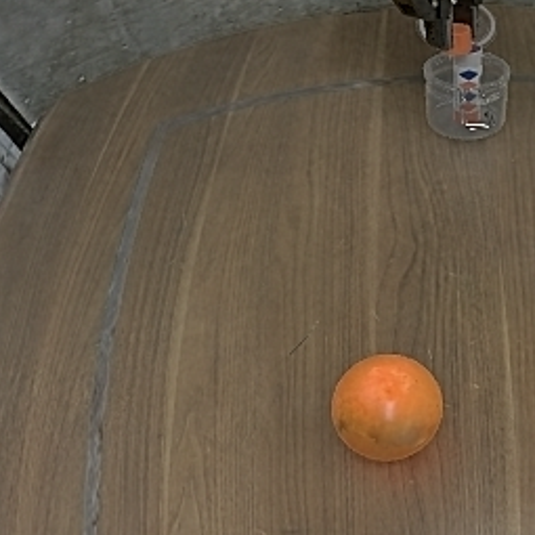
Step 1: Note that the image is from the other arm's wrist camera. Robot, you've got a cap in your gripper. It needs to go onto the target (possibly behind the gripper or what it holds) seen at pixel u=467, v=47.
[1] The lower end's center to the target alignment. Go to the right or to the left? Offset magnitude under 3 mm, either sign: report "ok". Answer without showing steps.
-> right
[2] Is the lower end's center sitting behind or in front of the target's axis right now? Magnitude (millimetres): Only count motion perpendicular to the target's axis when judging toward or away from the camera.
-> Unclear from this view: somewhere between 19.0 mm in front and 0.0 mm. A closer look or another angle would help.
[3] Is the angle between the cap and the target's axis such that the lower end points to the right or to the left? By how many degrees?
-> 3° right
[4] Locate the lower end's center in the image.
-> (456, 48)
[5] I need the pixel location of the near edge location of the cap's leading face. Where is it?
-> (455, 55)
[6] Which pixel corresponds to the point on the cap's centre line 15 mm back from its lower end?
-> (455, 36)
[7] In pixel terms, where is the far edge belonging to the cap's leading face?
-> (456, 42)
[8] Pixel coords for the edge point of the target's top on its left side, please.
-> (453, 47)
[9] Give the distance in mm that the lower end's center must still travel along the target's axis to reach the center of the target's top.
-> Hard to tell from this far: probably 0 to 36 mm. A closer look would help.
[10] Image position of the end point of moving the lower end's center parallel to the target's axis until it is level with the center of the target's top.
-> (456, 53)
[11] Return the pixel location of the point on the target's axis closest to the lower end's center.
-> (467, 43)
